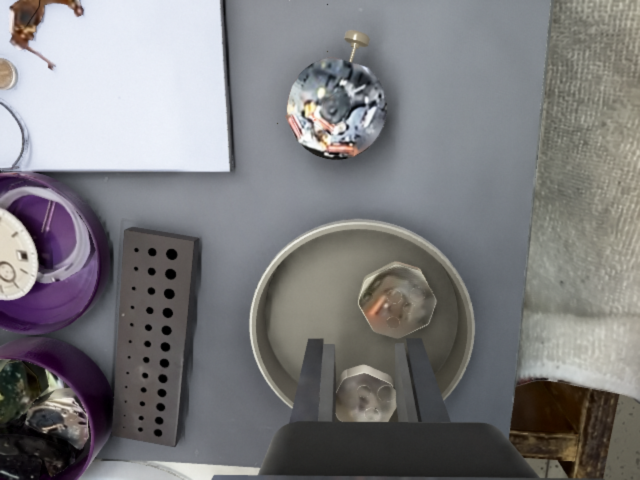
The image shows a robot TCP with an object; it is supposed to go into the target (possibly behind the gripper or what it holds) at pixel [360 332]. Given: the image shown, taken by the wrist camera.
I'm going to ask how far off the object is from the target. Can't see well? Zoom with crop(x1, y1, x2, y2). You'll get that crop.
crop(200, 110, 570, 480)
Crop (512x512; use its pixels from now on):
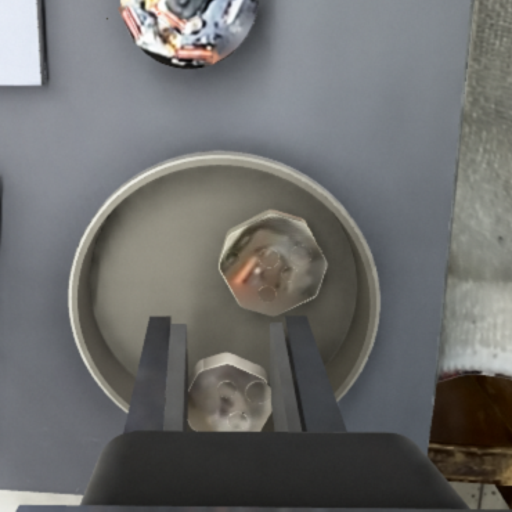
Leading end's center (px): (227, 392)
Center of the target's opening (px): (221, 307)
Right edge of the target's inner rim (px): (370, 305)
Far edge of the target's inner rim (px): (224, 439)
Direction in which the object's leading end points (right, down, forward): [0.05, -0.28, 0.96]
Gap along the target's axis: 18.3 mm
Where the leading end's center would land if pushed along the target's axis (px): (226, 350)
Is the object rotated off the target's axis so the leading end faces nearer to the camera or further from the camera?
Nearer
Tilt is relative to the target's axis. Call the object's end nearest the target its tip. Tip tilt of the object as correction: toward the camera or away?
As correction, the tip should be tilted 4.3° away from the camera.
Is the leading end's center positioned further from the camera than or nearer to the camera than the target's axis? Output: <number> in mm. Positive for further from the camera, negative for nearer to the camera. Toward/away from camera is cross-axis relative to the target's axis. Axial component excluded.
10.4
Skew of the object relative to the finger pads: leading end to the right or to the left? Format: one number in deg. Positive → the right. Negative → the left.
0.0
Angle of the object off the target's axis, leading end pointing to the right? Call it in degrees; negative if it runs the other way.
-1.0
